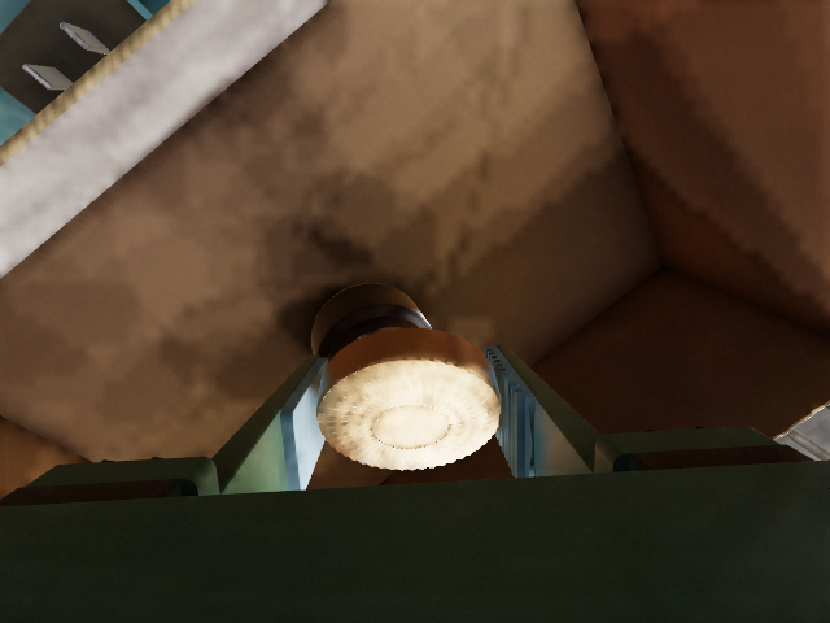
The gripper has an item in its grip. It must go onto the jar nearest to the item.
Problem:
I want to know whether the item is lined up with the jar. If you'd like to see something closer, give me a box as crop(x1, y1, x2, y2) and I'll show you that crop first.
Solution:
crop(190, 200, 550, 560)
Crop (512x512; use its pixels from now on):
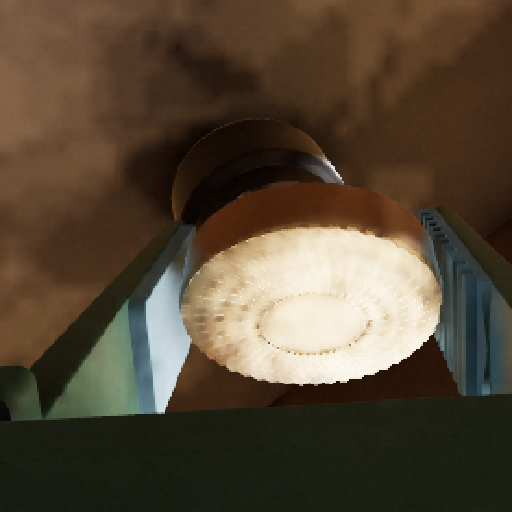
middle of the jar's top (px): [278, 252]
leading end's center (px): [311, 271]
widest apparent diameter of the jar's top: 162 px
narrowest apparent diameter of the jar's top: 128 px
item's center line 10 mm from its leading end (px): [312, 309]
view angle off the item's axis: 51.2°
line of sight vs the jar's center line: 37.6°
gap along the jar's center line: 37.7 mm
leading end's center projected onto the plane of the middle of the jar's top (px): [272, 190]
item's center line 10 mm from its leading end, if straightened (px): [324, 300]

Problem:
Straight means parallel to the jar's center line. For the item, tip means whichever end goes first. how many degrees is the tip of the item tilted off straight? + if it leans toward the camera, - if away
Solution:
+8.8°

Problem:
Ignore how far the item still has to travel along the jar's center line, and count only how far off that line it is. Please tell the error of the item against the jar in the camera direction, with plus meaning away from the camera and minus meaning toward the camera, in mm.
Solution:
-20.3 mm

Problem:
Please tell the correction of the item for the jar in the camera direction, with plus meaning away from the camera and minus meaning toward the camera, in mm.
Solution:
+20.3 mm
